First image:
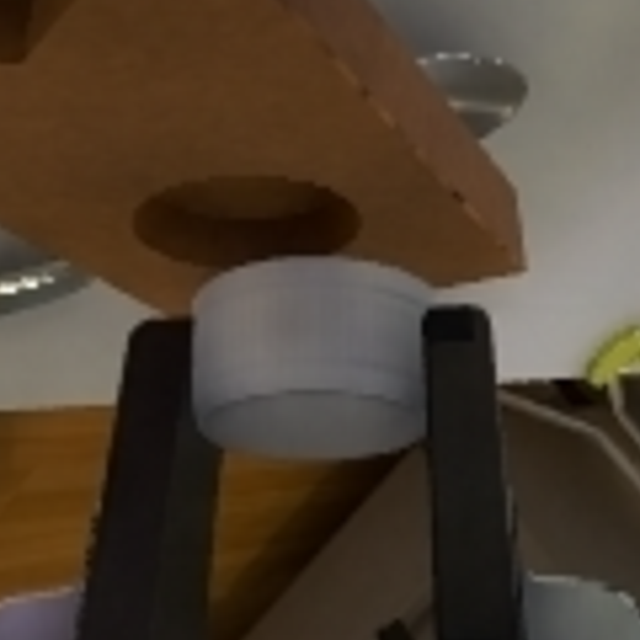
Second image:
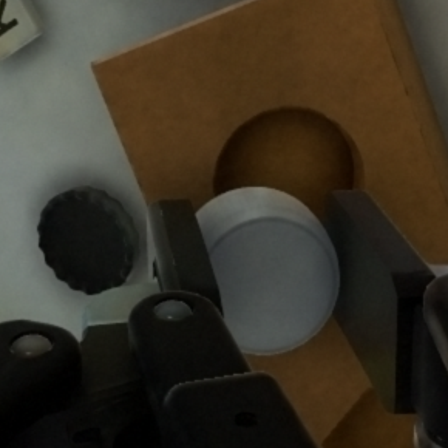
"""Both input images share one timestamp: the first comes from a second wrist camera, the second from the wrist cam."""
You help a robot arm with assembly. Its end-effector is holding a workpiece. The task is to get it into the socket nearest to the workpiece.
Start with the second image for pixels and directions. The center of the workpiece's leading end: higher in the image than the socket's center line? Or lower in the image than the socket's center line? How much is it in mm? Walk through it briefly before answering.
Leading end at [252, 261], socket at [289, 182]
Gap along the axis ≈ 15.6 mm
Pushed straight in, it lands at [239, 240]
Its miss has a component of 57.4 px down in the image
Scale that way ≈ 4.96 px/mm
Offset = 57.4 / 4.96 = 11.6 mm
Answer: Lower, 11.6 mm
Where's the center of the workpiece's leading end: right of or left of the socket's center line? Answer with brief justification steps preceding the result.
Leading end at [252, 261], socket at [289, 182]
Gap along the axis ≈ 15.6 mm
Pushed straight in, it lands at [239, 240]
Its miss has a component of 49.6 px left
Scale that way ≈ 5.02 px/mm
Offset = 49.6 / 5.02 = 9.9 mm
Answer: Left
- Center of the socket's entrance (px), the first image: [247, 226]
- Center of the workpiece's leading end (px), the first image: [317, 309]
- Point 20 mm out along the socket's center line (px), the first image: [243, 382]
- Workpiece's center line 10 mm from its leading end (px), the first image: [315, 399]
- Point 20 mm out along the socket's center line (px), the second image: [312, 203]
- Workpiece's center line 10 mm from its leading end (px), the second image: [263, 280]
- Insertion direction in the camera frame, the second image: [-0.04, -0.11, 0.99]
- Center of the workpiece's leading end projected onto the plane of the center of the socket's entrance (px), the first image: [315, 184]
